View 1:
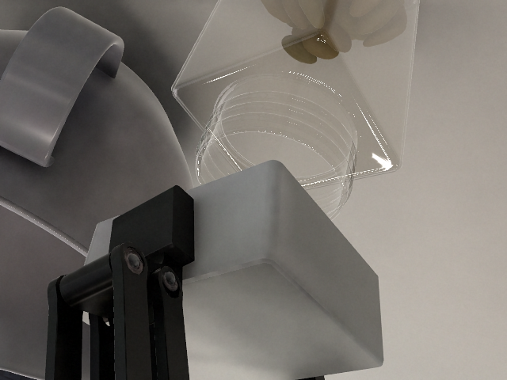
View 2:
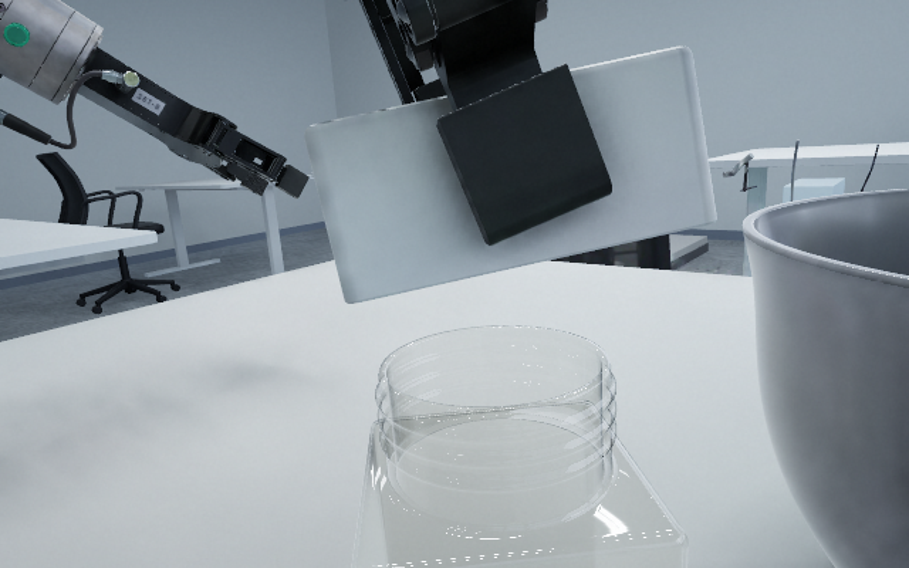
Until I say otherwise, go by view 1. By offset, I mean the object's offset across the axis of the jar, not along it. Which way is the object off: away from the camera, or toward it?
away
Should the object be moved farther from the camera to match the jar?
No
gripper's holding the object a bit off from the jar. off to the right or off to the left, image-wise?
to the left
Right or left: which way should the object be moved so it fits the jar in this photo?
right
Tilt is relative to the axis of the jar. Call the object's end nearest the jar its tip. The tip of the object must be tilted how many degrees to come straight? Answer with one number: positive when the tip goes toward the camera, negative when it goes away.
+2°
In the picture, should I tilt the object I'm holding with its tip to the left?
No
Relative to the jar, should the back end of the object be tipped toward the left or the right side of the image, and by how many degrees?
Toward the left side, 9 degrees
